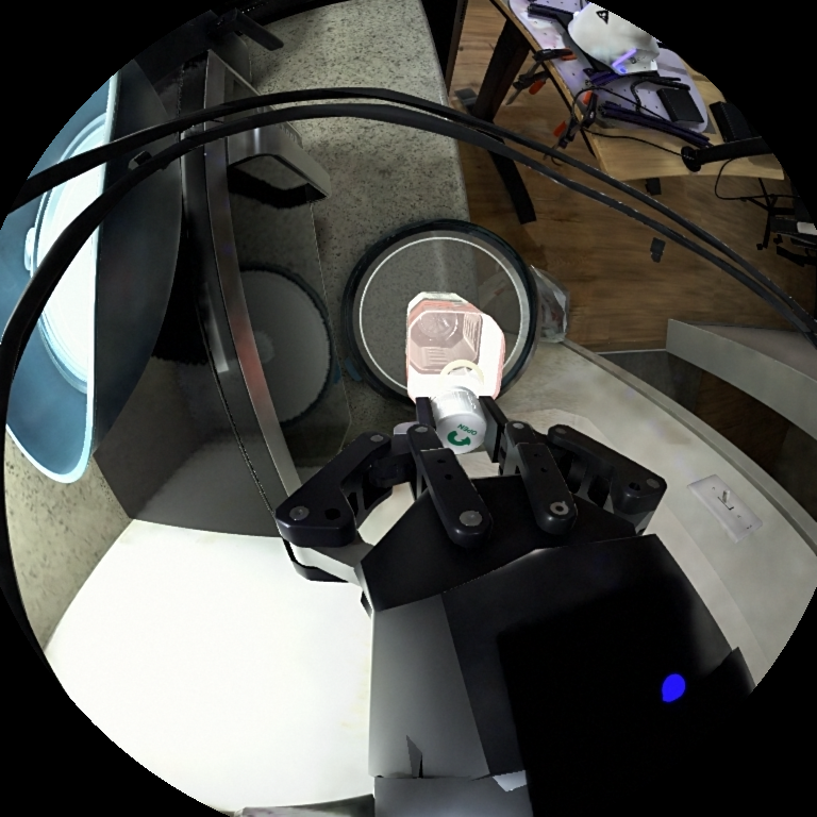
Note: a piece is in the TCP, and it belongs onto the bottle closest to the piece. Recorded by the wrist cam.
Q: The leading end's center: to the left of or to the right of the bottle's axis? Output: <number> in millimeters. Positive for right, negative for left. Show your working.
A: Leading end at [451, 407], bottle at [466, 395]
Gap along the axis ≈ 15.0 mm
Pushed straight on, it lands at [449, 397]
Its miss has a component of 17.3 px left
Scale that way ≈ 1.63 px/mm
Offset = 17.3 / 1.63 = 10.6 mm
=> -10.6
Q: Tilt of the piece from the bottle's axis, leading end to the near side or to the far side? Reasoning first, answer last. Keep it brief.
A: Leading end at [451, 407]
20 mm back along its center line: [457, 431]
If it were straight, that would be at [455, 424]
The difference has a component of 7.4 px to the far side
At about 1.69 px/mm, that's 7.4 / 1.69 = 4.4 mm
Its rear end leans asin(4.4 / 20) = 13° that way, so its leading end points to the near side
=> Near side
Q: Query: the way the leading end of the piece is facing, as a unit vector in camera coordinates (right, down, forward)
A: [-0.04, -0.61, 0.79]
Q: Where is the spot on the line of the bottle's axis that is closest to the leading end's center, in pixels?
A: [470, 406]
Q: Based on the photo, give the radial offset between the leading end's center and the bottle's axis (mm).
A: 11.0 mm
